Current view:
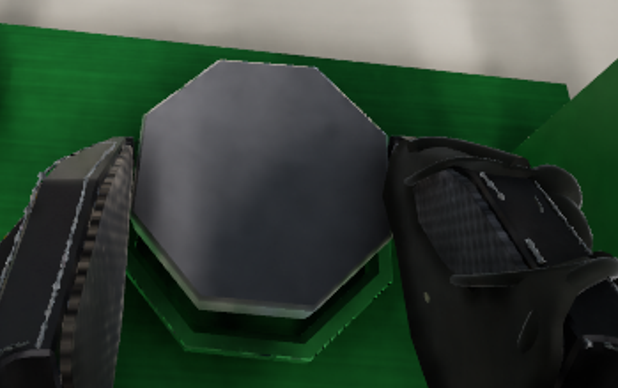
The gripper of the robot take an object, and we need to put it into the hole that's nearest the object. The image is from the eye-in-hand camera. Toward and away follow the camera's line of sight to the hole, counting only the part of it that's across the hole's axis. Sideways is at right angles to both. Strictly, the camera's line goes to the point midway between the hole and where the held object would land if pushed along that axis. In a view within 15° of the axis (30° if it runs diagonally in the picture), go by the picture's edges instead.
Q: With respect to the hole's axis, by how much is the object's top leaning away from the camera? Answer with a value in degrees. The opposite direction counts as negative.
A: -5.4
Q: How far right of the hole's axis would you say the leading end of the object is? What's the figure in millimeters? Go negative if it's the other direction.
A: -0.7
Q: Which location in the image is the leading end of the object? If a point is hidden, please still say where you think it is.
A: [256, 193]
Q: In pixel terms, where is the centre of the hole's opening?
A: [254, 210]
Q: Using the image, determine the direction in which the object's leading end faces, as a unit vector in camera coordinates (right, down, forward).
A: [-0.01, 0.43, 0.90]
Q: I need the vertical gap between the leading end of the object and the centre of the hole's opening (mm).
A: 7.4 mm
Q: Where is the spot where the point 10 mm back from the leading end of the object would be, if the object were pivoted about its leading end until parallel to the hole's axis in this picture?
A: [264, 171]
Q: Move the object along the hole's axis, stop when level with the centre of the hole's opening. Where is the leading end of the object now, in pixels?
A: [251, 207]
